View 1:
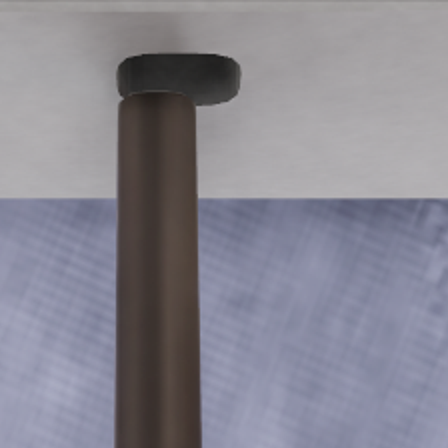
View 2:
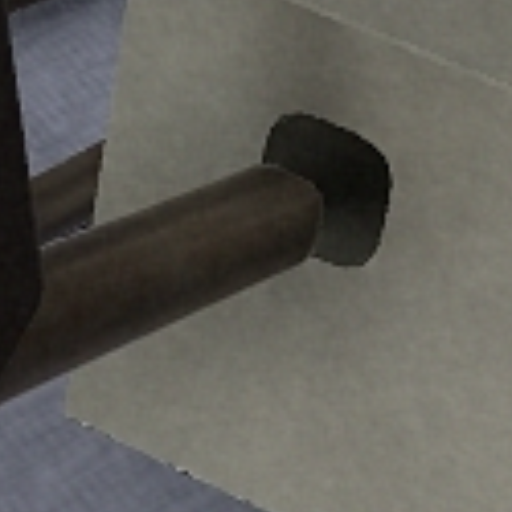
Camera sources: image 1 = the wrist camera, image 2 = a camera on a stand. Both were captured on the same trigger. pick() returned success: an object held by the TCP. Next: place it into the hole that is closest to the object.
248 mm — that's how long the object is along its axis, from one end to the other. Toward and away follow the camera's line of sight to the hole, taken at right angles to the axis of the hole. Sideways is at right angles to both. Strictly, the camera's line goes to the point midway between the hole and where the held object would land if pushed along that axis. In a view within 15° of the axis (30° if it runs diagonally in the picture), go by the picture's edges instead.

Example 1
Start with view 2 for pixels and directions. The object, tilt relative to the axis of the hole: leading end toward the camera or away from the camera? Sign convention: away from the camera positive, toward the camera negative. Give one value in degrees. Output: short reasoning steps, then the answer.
If it were straight, the object would be seen about 36° from end-on
It's seen about 34° from end-on
Its back end leans 36 - 34 = 2° toward the camera, so its leading end points away from the camera
=> 2
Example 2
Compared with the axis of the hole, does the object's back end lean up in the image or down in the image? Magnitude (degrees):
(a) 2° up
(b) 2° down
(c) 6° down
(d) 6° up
a
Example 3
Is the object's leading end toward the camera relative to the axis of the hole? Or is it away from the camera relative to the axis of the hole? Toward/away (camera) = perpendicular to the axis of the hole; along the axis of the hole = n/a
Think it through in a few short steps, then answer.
View 2: leading end at (285, 211), hole at (323, 190)
View 1: leading end at (156, 105), hole at (178, 80)
Let g be the gap along the axis, d the offset away from view 2's camera, and s the offset downward in view 2
s ≈ 0.1 mm
In view 2 it looks 2.9 mm out along the axis: 0.58 g + 0.82 d = 2.9
In view 1 it looks 2.0 mm out along the axis: 0.9 g + 0.3 d + 0.3 s = 2.0
Solving: g = 1.3 mm, d = 2.6 mm
=> Away
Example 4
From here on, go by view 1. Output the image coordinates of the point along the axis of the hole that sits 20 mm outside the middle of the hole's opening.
(180, 327)
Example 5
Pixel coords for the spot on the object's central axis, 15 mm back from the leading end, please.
(157, 282)
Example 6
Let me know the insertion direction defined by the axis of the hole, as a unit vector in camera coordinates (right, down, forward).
[0.00, -0.87, 0.50]
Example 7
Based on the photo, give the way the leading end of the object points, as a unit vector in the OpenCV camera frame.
[0.00, -0.83, 0.55]
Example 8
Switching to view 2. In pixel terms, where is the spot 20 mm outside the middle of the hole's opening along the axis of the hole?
(150, 280)
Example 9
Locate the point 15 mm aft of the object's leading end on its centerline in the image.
(159, 264)
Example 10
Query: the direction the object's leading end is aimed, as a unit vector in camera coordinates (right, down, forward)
[0.33, -0.29, 0.90]
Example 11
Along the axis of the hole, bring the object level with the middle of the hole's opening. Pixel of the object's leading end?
(296, 205)
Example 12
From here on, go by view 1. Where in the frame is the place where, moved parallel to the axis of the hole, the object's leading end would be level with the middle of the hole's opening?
(156, 90)
